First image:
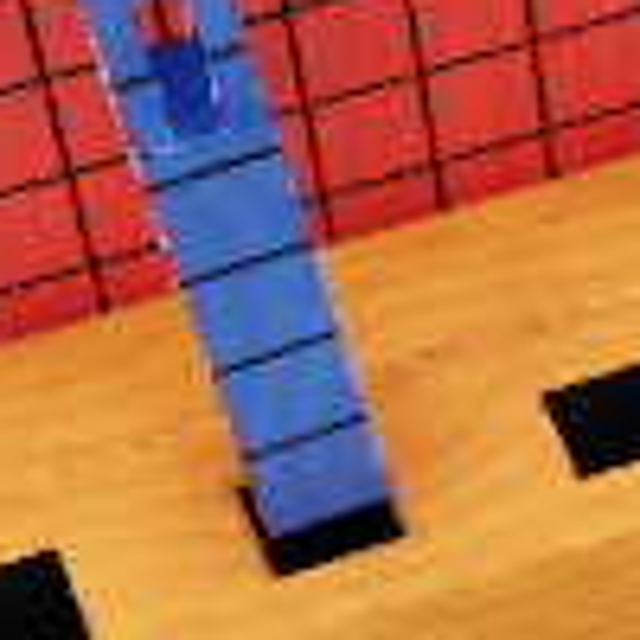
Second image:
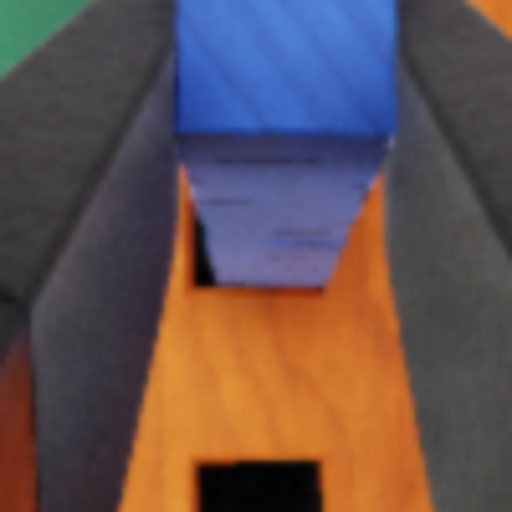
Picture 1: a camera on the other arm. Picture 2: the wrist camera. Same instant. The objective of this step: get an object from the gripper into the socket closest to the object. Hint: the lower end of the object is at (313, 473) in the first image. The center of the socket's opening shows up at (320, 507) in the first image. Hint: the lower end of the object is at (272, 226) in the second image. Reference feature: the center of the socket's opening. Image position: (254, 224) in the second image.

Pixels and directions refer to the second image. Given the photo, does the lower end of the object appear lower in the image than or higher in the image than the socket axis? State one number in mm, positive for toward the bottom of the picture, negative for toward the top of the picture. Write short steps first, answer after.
Leading end at (272, 226), socket at (254, 224)
Gap along the axis ≈ 3.3 mm
Pushed straight in, it lands at (270, 226)
Its miss has a component of 2.7 px toward the bottom of the picture
Scale that way ≈ 8.17 px/mm
Offset = 2.7 / 8.17 = 0.3 mm
Answer: +0.3

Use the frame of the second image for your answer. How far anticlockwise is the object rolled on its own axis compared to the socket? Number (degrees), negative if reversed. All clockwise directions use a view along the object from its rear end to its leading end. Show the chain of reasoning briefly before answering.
Across its leading end, its midline runs from (216, 225) to (328, 228)
Matched to the socket, that would run from (216, 227) to (328, 225)
So it's rolled about 2° clockwise
Answer: -2

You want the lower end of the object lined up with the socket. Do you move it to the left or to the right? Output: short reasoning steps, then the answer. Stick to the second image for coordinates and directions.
Leading end at (272, 226), socket at (254, 224)
Gap along the axis ≈ 3.3 mm
Pushed straight in, it lands at (270, 226)
Its miss has a component of 16.4 px to the right
Scale that way ≈ 7.86 px/mm
Offset = 16.4 / 7.86 = 2.1 mm
Answer: left

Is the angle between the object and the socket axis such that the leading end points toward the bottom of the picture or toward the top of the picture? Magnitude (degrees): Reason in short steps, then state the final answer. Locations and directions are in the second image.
Leading end at (272, 226)
50 mm back along its center line: (275, 181)
If it were straight, that would be at (306, 223)
The difference has a component of 42.0 px toward the top of the picture
At about 10.03 px/mm, that's 42.0 / 10.03 = 4.2 mm
Its rear end leans asin(4.2 / 50) = 5° that way, so its leading end points toward the bottom of the picture
Answer: down, 5°

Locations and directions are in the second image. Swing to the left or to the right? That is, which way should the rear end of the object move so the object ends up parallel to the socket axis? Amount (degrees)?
right, 4°

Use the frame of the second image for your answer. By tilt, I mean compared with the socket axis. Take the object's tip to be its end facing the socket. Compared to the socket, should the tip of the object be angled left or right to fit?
Left.
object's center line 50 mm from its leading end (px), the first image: (209, 165)
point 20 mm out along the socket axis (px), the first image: (292, 379)
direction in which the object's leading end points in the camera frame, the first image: [0.05, 0.60, 0.80]
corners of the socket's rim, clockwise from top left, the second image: (188, 158), (316, 156), (320, 290), (190, 292)
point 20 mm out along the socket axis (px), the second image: (264, 223)
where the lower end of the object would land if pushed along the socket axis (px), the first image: (317, 494)
